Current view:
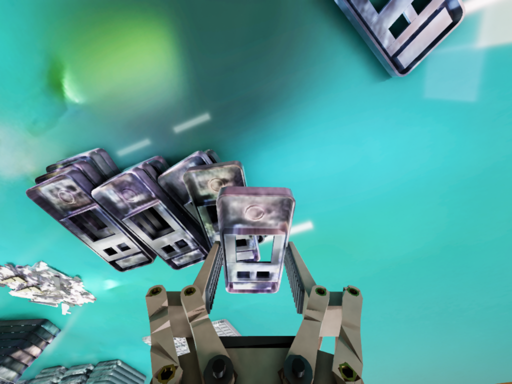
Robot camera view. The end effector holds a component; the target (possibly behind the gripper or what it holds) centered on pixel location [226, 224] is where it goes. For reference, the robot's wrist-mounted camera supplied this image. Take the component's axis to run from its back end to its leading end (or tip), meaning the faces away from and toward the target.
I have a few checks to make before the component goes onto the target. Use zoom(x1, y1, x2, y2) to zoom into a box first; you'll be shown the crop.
zoom(150, 120, 340, 310)
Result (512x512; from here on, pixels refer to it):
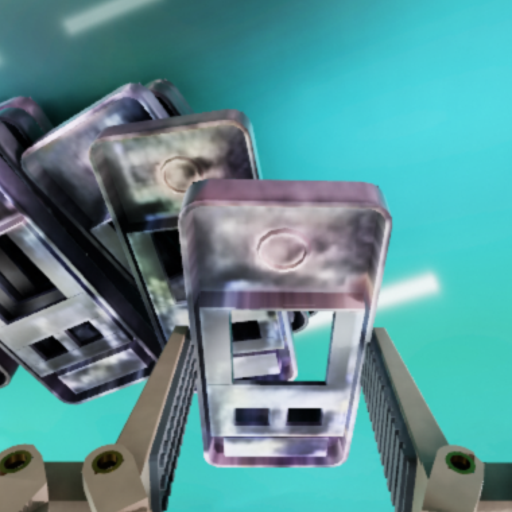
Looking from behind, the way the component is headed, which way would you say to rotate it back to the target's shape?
Counterclockwise.
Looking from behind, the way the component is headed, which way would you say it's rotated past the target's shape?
Clockwise.
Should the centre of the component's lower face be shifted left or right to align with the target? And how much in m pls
0.0284 m left
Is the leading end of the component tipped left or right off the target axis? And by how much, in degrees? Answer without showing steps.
1° left
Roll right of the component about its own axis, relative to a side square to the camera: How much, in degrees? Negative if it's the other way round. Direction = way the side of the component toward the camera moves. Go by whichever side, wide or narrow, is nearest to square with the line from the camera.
2
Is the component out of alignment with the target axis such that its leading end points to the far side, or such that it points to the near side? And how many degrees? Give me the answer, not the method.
4° to the near side
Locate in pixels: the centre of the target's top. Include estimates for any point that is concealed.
(207, 280)
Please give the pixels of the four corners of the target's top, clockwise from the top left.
(79, 140), (247, 115), (301, 383), (179, 396)
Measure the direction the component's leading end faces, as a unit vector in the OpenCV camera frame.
[-0.02, -0.57, 0.82]
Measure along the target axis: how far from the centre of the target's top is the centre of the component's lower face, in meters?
0.0286 m
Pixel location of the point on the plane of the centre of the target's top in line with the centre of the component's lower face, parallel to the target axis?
(280, 280)
